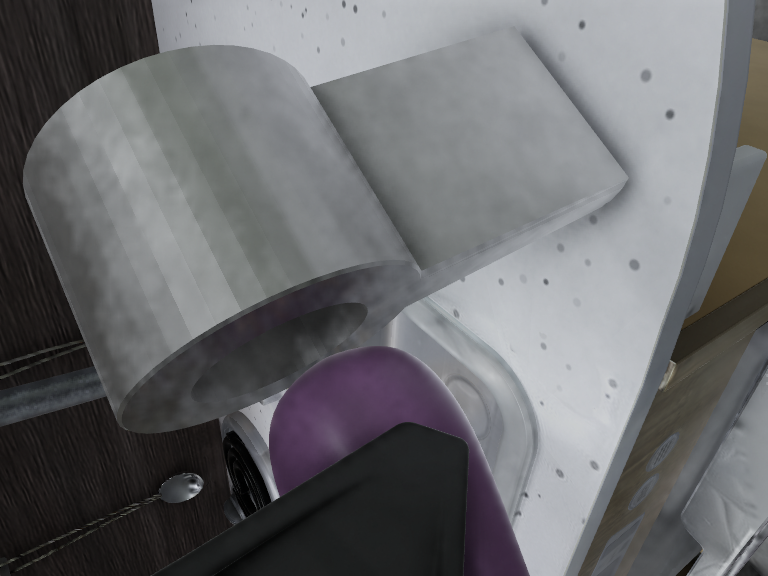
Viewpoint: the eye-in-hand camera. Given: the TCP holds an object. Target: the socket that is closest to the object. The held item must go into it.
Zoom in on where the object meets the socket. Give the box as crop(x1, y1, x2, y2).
crop(40, 70, 510, 540)
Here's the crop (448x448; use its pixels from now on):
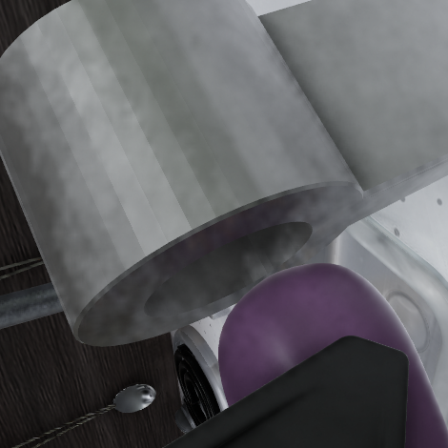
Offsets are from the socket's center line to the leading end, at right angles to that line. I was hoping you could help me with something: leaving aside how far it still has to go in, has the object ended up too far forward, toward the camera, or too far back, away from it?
forward
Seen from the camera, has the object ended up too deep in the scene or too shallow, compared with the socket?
Too shallow
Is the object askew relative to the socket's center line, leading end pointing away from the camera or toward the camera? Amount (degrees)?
1 degree away
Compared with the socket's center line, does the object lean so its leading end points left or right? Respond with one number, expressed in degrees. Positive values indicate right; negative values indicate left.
2
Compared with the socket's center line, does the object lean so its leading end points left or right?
Right
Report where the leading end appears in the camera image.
[273, 273]
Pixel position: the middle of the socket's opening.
[232, 271]
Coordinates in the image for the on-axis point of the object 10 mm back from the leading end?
[294, 316]
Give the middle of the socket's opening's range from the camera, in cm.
12.7 cm
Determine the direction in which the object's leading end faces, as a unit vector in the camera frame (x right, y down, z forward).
[-0.45, -0.85, 0.29]
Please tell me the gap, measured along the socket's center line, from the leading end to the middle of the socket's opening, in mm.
5.4
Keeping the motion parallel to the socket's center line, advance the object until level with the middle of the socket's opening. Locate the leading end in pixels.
[262, 251]
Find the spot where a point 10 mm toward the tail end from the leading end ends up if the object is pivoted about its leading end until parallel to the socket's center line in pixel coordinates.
[296, 315]
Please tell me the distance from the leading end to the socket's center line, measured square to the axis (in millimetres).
8.0
